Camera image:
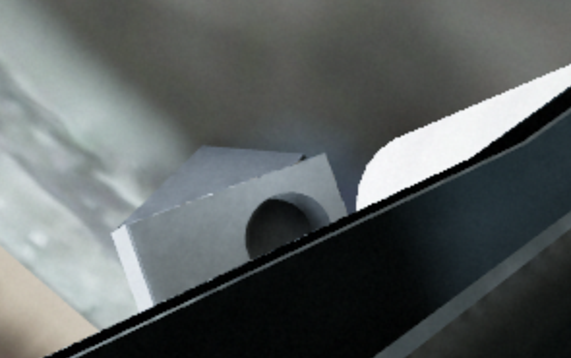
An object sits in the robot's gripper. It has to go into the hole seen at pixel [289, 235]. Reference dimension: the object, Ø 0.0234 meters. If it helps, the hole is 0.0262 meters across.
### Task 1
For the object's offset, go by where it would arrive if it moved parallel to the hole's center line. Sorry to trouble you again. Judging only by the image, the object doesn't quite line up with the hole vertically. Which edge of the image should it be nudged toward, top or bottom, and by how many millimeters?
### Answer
Top, 6 mm
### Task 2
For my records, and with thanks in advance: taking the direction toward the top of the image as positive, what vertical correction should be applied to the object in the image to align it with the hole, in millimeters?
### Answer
+6 mm
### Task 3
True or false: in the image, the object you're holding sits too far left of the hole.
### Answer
True
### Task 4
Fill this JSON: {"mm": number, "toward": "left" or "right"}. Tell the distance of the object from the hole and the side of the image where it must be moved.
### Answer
{"mm": 17, "toward": "right"}
